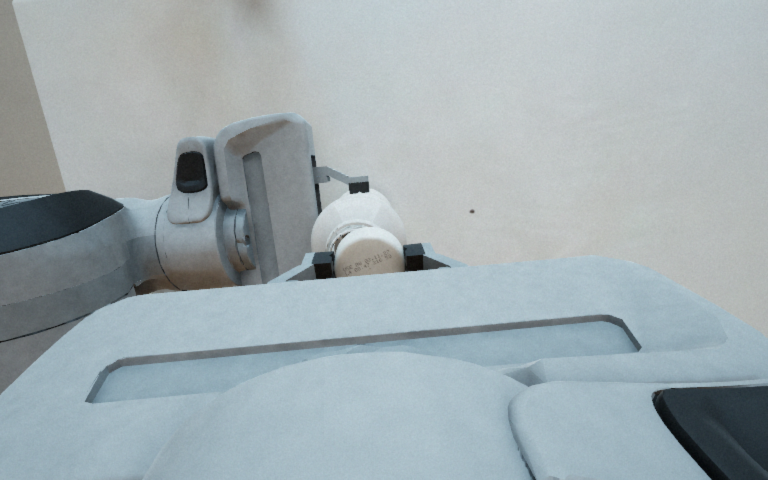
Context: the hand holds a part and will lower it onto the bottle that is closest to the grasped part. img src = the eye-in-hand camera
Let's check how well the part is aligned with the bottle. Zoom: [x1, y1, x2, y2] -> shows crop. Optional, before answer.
[270, 170, 430, 330]
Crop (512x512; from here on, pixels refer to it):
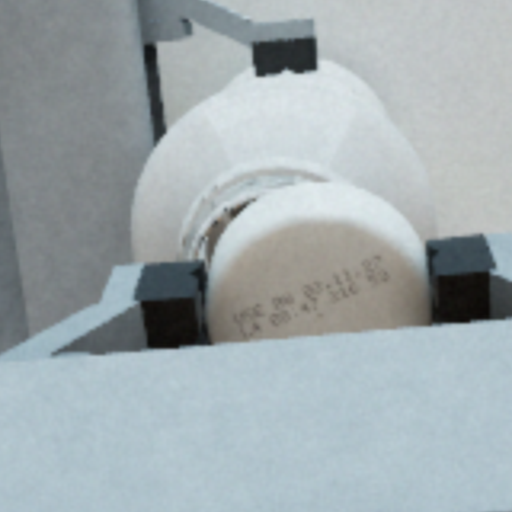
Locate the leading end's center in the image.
(319, 284)
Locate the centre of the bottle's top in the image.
(277, 280)
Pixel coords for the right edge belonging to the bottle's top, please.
(369, 279)
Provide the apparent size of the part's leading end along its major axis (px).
220 px
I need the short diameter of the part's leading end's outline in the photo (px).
198 px
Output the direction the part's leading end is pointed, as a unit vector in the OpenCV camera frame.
[-0.05, -0.37, 0.93]
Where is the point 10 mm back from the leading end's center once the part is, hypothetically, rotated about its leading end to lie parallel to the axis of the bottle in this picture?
(319, 300)
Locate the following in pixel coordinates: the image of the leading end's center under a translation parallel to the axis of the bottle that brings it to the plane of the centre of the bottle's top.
(319, 276)
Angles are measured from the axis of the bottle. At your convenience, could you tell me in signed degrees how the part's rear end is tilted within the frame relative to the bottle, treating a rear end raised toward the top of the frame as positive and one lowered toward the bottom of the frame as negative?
-10°
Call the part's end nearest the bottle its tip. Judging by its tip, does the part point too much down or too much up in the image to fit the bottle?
up
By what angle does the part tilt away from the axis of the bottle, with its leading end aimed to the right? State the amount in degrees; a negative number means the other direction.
0
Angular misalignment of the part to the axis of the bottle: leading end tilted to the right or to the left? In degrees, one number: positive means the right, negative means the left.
0
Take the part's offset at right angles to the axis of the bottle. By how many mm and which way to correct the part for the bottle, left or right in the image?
7.6 mm left
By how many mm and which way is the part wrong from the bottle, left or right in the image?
7.6 mm right
